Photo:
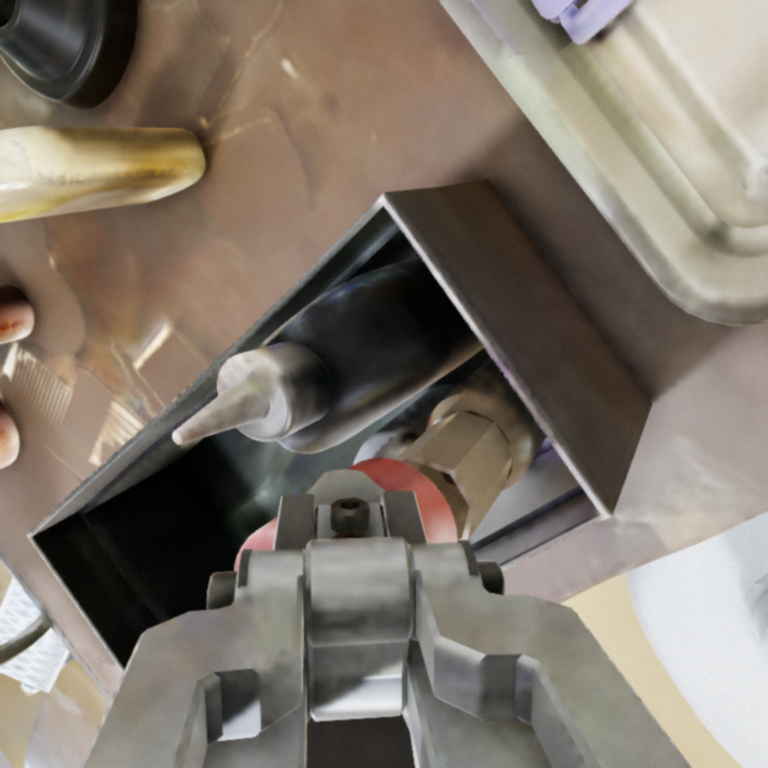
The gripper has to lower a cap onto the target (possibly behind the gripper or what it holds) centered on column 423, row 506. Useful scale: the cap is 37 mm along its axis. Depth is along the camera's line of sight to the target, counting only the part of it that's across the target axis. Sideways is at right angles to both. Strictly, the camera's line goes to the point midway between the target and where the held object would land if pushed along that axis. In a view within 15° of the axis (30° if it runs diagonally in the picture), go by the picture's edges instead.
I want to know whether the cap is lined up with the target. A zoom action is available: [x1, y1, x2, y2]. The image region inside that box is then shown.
[300, 340, 590, 630]
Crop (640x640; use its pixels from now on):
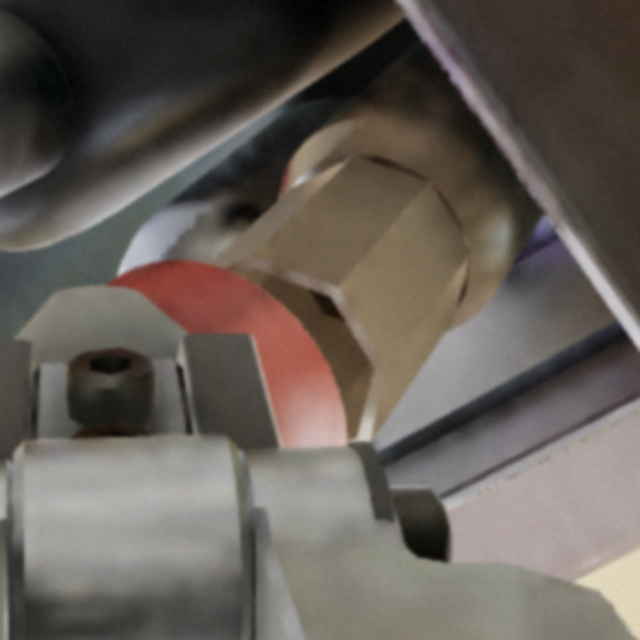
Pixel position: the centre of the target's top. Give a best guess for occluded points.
(273, 366)
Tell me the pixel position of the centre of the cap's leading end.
(207, 404)
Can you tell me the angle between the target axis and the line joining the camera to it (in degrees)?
36
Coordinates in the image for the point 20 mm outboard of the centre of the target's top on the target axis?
(196, 455)
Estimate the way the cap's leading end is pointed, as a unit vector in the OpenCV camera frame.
[0.50, -0.23, 0.84]
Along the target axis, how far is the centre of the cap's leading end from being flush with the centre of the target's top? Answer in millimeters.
16.6 mm
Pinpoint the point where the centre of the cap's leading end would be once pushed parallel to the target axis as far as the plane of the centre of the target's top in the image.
(270, 334)
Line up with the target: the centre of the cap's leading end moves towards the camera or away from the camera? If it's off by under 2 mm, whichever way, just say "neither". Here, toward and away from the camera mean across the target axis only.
Away
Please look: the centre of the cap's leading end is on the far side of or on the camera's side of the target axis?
Camera's side
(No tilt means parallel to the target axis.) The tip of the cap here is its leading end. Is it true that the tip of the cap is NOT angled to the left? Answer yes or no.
yes
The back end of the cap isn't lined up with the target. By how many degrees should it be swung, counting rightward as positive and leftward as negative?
+5°
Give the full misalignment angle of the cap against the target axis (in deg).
5
